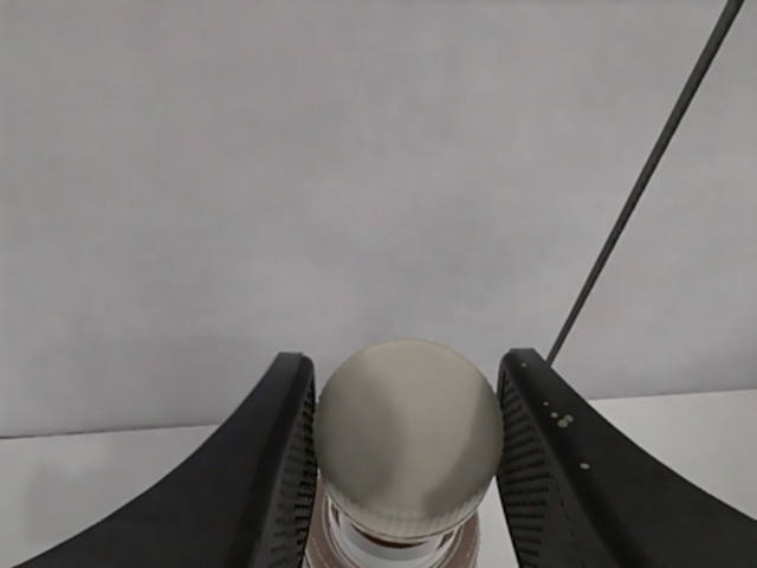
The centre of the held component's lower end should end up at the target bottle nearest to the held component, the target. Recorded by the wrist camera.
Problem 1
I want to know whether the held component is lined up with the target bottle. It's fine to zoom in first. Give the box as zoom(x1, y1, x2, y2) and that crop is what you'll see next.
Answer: zoom(250, 218, 600, 568)
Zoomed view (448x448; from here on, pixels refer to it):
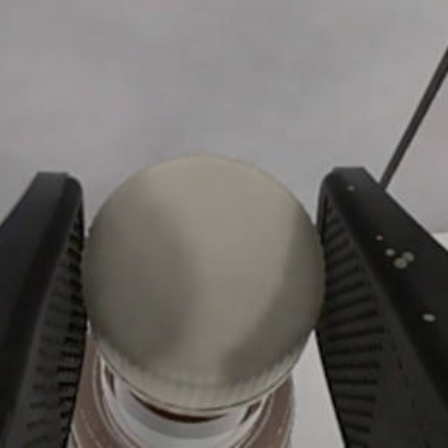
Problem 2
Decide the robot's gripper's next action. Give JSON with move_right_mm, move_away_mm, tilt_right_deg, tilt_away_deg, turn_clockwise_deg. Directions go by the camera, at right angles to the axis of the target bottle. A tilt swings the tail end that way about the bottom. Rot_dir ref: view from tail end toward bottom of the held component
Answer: {"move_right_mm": -0.2, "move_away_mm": -5.7, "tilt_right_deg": 2, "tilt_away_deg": 2, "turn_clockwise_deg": 0}
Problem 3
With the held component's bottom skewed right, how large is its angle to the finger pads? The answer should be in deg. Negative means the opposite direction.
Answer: 0
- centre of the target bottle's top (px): [189, 344]
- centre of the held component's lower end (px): [199, 298]
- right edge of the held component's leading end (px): [311, 321]
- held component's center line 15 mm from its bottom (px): [203, 261]
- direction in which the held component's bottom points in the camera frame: [0.00, 0.52, 0.86]
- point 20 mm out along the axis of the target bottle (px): [199, 295]
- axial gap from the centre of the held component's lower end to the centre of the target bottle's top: 3 mm
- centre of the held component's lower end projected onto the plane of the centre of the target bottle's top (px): [198, 306]
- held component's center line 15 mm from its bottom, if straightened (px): [207, 257]
